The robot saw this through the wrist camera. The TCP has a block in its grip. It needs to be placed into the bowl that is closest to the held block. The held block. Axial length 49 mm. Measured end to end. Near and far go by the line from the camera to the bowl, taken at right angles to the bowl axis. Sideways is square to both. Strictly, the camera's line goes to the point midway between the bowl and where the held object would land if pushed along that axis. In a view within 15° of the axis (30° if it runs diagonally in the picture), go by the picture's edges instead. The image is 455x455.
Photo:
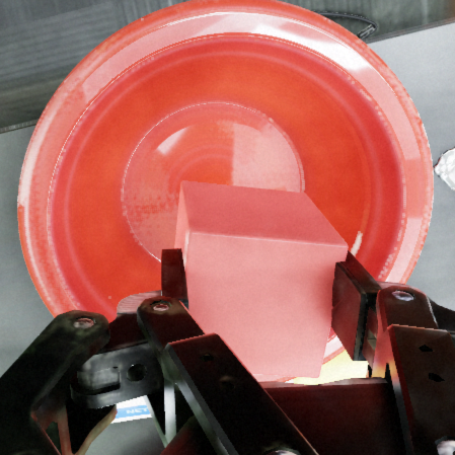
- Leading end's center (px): [235, 244]
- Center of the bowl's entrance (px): [226, 228]
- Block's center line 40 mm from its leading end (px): [254, 292]
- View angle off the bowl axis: 21.7 degrees
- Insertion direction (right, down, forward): [-0.02, -0.37, 0.93]
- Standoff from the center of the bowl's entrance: 20.5 mm
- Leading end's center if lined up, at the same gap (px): [234, 246]
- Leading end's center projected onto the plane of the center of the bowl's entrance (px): [227, 226]
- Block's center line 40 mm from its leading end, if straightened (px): [255, 291]

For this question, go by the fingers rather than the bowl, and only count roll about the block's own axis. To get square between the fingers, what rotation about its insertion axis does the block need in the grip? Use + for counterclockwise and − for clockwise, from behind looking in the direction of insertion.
8.5°

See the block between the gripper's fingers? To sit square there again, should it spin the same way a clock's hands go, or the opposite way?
It should spin the opposite way to a clock's hands, by 8.5°.

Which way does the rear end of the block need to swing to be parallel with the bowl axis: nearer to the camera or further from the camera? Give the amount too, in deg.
Nearer, 0.3 degrees

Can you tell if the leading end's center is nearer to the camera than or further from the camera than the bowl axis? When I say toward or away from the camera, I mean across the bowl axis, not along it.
Nearer

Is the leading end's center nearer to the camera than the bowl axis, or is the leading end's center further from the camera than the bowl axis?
Nearer

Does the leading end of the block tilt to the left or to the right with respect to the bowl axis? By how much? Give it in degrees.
Right, 0.5 degrees
